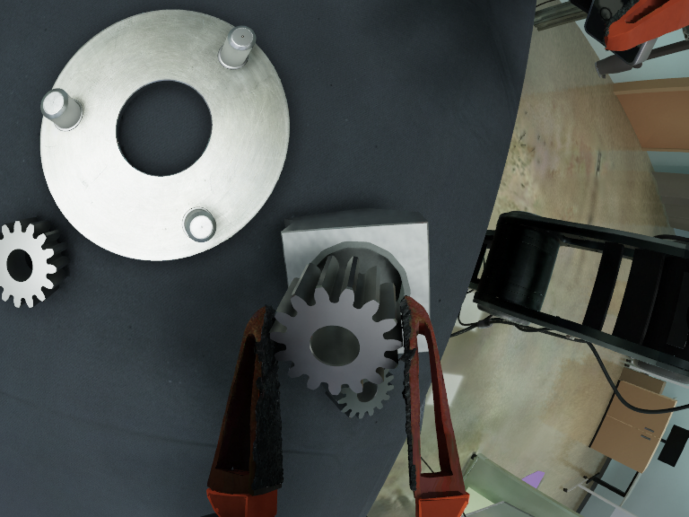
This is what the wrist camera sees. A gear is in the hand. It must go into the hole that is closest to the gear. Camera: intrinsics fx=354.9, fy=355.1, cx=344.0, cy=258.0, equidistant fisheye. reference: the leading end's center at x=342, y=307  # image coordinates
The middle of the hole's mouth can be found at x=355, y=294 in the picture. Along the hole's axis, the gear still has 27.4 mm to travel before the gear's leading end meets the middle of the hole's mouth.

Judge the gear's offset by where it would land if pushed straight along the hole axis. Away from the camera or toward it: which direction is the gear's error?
Toward the camera.
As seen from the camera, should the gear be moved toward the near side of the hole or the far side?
far
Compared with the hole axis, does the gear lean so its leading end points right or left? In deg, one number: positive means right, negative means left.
0
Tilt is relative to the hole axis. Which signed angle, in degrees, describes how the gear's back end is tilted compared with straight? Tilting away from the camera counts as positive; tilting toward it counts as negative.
+7°
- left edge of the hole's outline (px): x=307, y=286
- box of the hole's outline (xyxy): [307, 247, 403, 337]
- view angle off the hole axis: 21°
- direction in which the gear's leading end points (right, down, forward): [0.10, -0.36, 0.93]
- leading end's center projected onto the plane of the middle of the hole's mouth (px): x=347, y=283
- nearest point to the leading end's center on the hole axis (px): x=351, y=320
